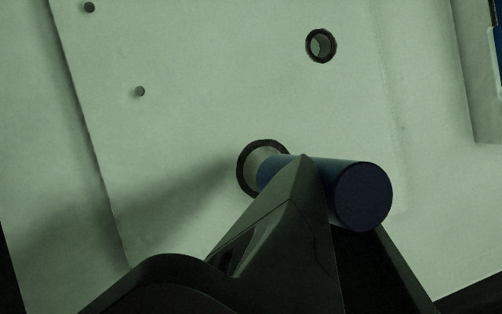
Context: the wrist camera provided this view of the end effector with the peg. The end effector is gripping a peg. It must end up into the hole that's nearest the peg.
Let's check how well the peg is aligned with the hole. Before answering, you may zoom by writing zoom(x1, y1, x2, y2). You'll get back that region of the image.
zoom(170, 60, 370, 260)
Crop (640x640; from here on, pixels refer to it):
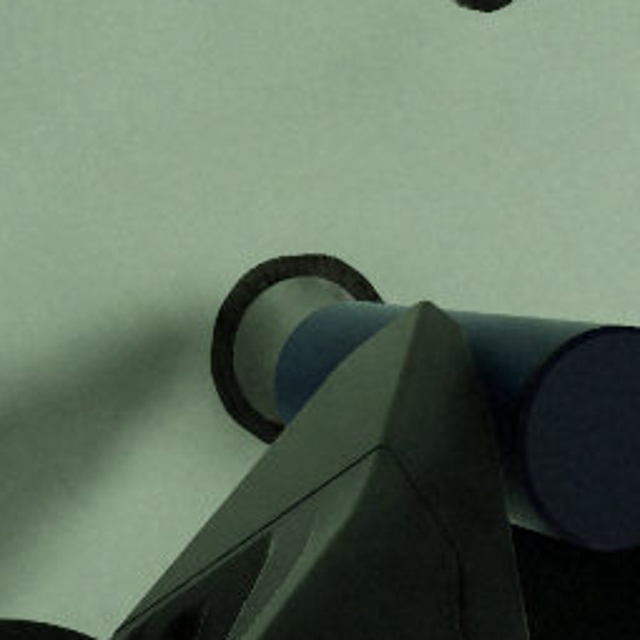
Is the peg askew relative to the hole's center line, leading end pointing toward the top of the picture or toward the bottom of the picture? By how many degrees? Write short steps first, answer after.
Leading end at (349, 381)
30 mm back along its center line: (491, 411)
If it were straight, that would be at (490, 429)
The difference has a component of 16.7 px toward the top of the picture
At about 12.32 px/mm, that's 16.7 / 12.32 = 1.4 mm
Its rear end leans asin(1.4 / 30) = 3° that way, so its leading end points toward the bottom of the picture
Final answer: 3 degrees down
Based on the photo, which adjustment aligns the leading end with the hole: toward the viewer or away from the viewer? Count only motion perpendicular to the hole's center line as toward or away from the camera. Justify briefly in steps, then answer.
Leading end at (349, 381), hole at (305, 352)
Gap along the axis ≈ 23.4 mm
Pushed straight in, it lands at (268, 355)
Its miss has a component of 34.3 px toward the viewer
Scale that way ≈ 8.33 px/mm
Offset = 34.3 / 8.33 = 4.1 mm
Final answer: Away
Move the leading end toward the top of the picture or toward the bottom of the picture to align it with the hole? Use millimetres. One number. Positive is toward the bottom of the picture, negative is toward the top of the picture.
-1.5
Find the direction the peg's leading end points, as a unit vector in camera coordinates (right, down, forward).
[-0.33, -0.04, 0.94]
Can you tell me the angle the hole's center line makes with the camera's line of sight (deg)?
22
